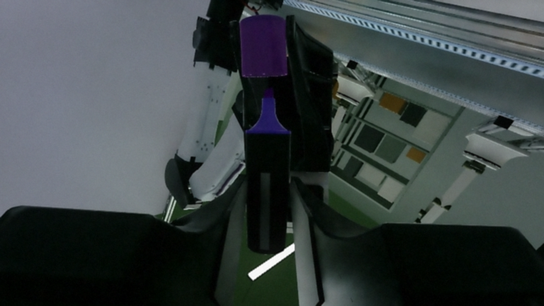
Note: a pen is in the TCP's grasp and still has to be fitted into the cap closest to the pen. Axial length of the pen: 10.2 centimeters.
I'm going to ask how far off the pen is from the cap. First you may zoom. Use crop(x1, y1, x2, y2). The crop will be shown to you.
crop(200, 50, 300, 150)
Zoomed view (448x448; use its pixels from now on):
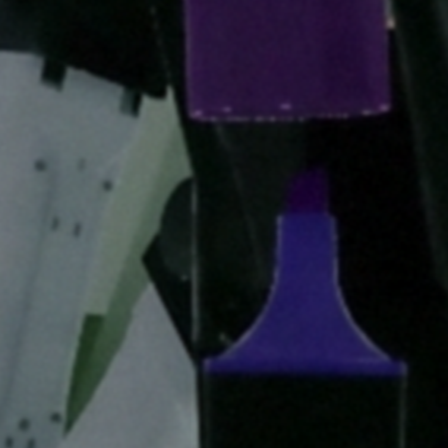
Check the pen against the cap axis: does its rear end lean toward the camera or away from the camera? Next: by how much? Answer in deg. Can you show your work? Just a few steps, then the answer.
If it were straight, the pen would be seen about 87° from end-on
It's seen about 79° from end-on
Its rear end leans 87 - 79 = 8° toward the camera, so its leading end points away from the camera
Final answer: Toward, 8°
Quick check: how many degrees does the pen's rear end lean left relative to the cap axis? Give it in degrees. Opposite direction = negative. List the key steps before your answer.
Leading end at (308, 167)
30 mm back along its center line: (305, 390)
If it were straight, that would be at (316, 388)
The difference has a component of 11.4 px left
At about 7.18 px/mm, that's 11.4 / 7.18 = 1.6 mm
Its rear end leans asin(1.6 / 30) = 3° that way, so its leading end points right
Final answer: 3
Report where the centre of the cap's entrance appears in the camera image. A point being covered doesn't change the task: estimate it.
(289, 112)
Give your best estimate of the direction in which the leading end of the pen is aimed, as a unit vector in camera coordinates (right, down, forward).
[0.02, -1.00, -0.07]
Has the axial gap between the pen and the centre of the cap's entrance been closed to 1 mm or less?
No
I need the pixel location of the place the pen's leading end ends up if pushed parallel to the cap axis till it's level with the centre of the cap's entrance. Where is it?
(306, 111)
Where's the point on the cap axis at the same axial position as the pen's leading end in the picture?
(291, 167)
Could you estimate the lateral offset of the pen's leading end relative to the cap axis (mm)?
2.4 mm
